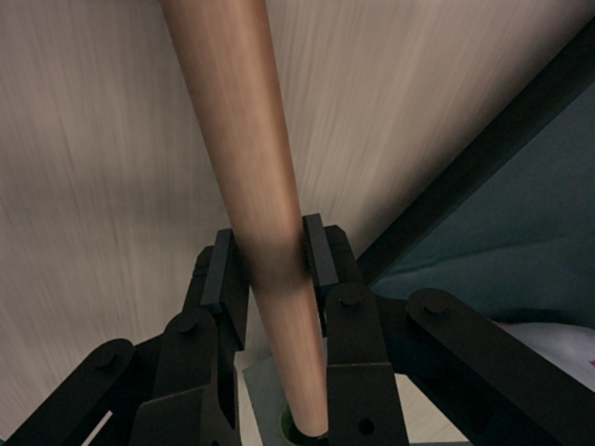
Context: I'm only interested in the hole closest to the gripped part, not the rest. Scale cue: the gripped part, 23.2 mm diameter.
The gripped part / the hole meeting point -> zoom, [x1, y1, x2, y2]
[230, 306, 370, 446]
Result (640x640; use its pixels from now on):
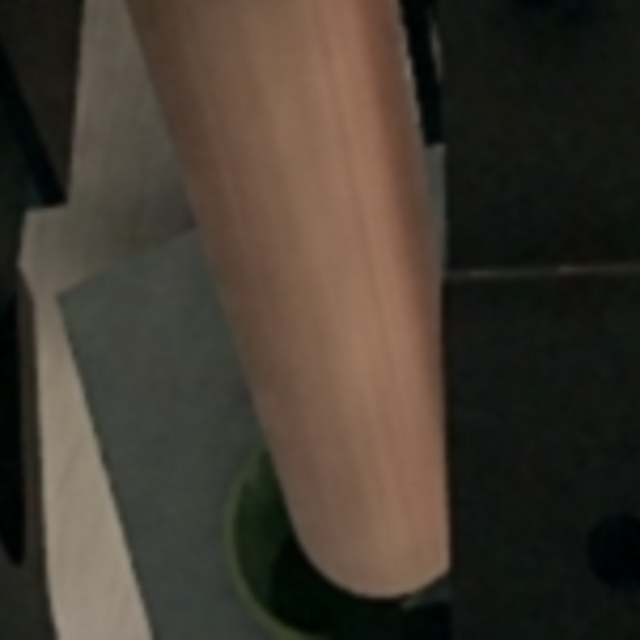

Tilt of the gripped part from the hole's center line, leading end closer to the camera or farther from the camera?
Closer

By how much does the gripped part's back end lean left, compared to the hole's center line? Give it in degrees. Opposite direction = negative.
-2.4

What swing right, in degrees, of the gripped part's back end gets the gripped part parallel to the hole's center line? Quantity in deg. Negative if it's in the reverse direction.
-2.4
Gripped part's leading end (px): (384, 497)
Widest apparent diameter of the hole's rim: 223 px
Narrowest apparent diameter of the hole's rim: 197 px
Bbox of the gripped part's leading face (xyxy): [292, 403, 478, 600]
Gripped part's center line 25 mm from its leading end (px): (359, 393)
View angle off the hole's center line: 21.7°
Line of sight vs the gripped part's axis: 25.2°
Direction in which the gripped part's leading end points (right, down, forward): [0.14, 0.81, 0.57]
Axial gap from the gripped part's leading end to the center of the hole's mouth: 4 mm
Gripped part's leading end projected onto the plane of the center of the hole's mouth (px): (388, 509)
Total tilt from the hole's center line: 4.1°
